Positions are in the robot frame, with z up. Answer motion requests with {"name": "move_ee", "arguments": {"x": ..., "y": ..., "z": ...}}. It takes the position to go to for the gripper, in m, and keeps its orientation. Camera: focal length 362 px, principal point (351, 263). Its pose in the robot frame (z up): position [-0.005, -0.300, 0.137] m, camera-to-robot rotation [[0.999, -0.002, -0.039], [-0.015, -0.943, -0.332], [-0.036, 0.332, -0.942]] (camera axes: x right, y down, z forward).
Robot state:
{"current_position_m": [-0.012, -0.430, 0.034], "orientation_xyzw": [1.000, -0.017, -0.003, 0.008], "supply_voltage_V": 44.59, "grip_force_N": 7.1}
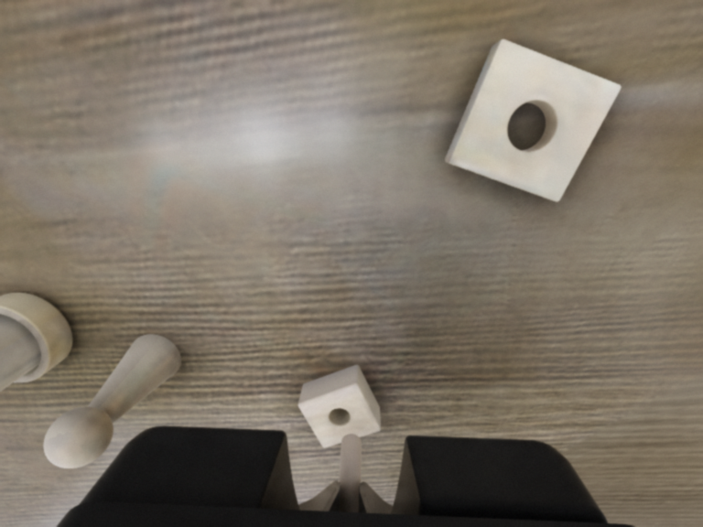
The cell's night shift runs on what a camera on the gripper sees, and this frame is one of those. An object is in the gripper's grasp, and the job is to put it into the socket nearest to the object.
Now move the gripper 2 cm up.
{"name": "move_ee", "arguments": {"x": -0.012, "y": -0.430, "z": 0.054}}

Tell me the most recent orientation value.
[1.000, -0.017, -0.003, 0.008]
